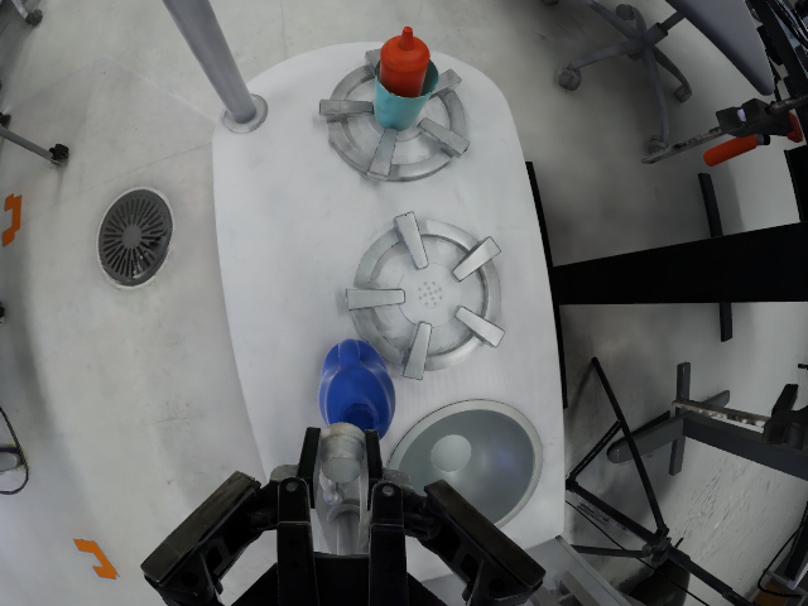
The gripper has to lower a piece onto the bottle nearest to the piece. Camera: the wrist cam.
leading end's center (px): (342,440)
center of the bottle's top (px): (359,422)
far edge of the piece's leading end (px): (343,457)
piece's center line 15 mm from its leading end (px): (341,458)
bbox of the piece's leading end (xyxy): [319, 421, 366, 457]
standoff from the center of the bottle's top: 14.6 mm
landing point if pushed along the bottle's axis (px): (342,430)

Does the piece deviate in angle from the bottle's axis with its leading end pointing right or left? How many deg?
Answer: right, 2°

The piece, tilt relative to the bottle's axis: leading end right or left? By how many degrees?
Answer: right, 2°

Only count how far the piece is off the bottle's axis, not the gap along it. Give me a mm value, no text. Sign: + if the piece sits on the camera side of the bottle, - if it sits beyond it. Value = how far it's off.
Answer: -4.6

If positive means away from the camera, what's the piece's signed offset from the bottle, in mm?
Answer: +4.6 mm

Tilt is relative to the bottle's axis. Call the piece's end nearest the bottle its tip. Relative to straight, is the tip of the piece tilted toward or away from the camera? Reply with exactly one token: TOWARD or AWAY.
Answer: TOWARD
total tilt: 17°
